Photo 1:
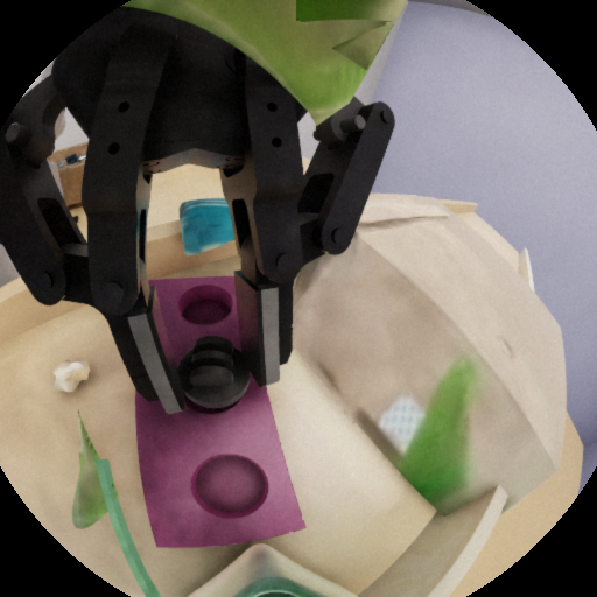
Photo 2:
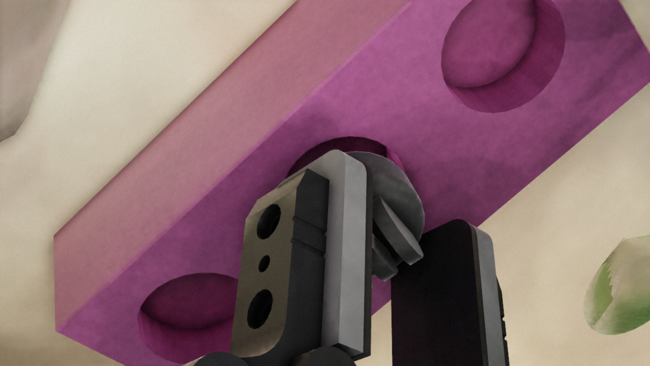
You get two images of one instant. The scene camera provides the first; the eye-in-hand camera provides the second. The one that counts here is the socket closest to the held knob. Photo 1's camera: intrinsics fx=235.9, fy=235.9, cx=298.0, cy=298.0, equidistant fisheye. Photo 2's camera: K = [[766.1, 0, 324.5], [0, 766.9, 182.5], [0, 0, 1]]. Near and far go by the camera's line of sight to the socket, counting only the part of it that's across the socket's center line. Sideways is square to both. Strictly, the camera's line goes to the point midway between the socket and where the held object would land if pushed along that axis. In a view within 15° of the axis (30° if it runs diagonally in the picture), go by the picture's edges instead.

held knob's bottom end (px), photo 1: (214, 379)
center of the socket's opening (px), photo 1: (211, 383)
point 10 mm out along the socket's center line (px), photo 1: (209, 375)
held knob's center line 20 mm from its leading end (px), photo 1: (211, 355)
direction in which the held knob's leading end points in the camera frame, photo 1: [-0.23, 0.69, 0.69]
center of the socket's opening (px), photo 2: (345, 193)
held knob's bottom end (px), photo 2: (350, 203)
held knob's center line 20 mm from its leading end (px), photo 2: (379, 267)
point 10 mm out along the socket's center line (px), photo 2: (360, 219)
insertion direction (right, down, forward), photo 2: [-0.29, -0.55, 0.79]
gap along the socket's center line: 6 mm
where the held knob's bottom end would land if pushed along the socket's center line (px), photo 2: (341, 186)
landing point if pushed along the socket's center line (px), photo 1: (215, 384)
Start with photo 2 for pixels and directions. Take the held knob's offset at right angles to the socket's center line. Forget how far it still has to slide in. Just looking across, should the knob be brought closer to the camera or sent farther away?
farther away
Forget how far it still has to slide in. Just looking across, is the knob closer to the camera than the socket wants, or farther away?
closer
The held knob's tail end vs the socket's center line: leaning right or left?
left
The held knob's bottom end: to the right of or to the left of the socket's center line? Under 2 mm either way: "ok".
ok
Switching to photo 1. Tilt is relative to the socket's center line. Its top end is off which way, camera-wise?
Away from the camera.
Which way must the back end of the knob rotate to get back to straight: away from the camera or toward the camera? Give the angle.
Toward the camera, 3.3°
